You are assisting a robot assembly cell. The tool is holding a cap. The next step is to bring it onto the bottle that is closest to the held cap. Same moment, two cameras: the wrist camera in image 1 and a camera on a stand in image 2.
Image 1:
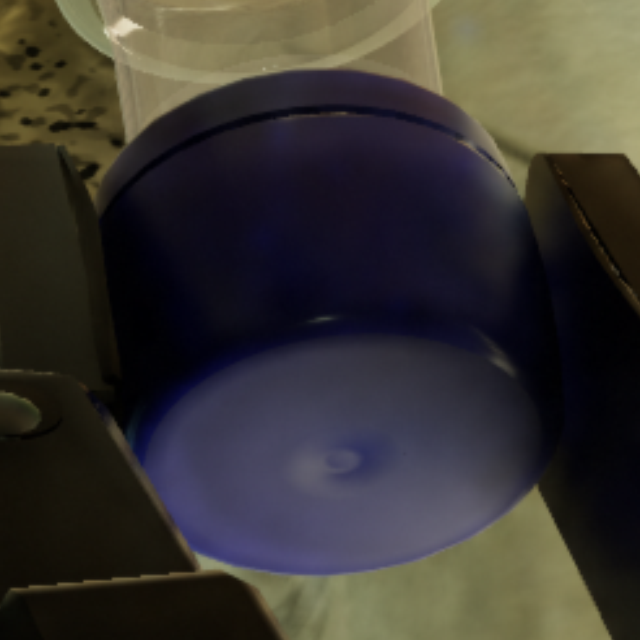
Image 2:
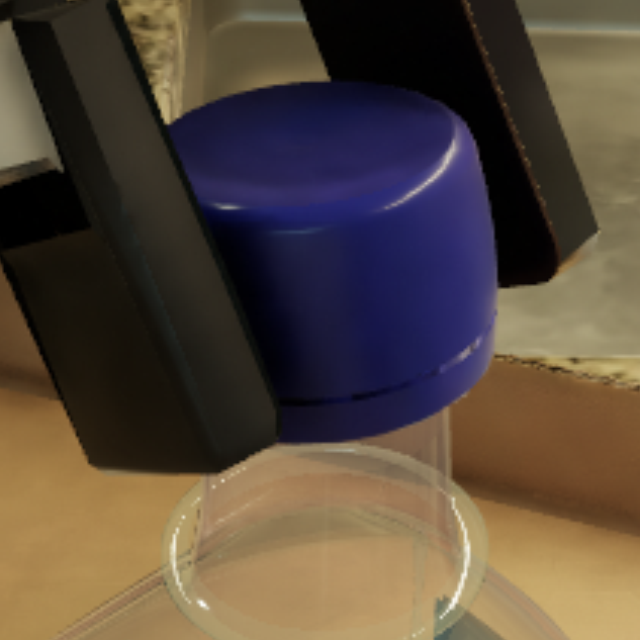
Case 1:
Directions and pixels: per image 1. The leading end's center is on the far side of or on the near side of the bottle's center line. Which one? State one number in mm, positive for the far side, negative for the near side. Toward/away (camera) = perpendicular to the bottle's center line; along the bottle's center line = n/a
0.7
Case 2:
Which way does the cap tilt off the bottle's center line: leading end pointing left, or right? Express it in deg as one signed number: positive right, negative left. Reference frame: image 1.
-1
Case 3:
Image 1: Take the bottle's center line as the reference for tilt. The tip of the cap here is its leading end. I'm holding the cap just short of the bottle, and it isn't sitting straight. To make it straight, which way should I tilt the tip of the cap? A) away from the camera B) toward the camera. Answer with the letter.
B
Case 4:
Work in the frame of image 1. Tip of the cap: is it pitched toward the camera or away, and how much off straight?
Away, 8°
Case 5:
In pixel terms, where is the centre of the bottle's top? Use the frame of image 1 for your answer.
[288, 152]
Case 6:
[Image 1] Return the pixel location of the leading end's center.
[296, 211]
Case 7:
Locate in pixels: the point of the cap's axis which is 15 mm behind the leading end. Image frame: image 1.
[326, 378]
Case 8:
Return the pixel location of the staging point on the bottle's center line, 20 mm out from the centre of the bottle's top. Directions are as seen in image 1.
[326, 396]
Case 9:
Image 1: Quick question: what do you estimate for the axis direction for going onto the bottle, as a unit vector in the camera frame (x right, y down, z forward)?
[-0.02, -0.78, 0.63]
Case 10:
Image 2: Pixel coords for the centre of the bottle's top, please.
[327, 396]
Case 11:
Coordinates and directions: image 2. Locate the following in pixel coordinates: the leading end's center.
[333, 358]
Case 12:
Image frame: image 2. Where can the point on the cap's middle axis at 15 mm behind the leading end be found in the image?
[313, 210]
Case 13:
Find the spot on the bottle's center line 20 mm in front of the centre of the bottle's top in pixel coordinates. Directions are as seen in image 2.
[327, 212]
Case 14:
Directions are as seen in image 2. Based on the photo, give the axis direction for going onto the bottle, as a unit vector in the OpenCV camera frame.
[-0.10, 0.78, 0.61]
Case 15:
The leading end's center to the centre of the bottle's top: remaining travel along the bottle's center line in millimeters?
4.7 mm
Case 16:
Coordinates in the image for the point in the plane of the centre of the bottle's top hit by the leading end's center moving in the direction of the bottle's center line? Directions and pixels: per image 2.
[333, 399]
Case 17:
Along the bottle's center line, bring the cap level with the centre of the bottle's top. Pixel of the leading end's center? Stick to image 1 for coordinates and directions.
[287, 157]
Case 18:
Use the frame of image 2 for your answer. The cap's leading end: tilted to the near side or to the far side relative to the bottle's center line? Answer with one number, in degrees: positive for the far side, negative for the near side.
-6
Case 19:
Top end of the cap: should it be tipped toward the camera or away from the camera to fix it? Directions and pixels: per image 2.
toward
